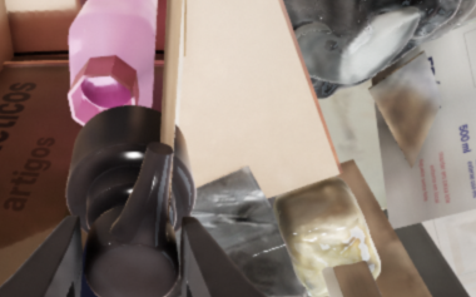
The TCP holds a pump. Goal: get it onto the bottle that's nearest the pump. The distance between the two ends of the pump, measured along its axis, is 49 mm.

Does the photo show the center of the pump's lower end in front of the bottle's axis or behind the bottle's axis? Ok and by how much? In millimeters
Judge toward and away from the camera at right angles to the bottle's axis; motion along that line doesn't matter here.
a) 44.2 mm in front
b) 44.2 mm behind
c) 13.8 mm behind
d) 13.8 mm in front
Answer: d

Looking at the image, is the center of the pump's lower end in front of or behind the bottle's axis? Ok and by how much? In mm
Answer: In front, 13.8 mm

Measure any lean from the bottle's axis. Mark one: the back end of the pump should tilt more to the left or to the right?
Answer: left

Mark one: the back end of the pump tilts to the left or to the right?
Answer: right

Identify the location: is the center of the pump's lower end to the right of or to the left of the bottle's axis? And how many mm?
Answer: Right, 13.6 mm

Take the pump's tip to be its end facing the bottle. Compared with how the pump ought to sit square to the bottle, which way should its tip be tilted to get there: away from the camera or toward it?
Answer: Toward it

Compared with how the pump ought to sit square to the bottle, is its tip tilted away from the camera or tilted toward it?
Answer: Away from the camera

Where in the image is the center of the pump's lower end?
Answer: [130, 156]

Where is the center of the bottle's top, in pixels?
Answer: [102, 104]

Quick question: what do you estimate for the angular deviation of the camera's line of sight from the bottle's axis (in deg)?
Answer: 28.6°

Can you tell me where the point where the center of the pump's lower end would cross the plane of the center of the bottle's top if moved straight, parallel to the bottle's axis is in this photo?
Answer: [140, 82]

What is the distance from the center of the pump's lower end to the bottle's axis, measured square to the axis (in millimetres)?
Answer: 19.3 mm
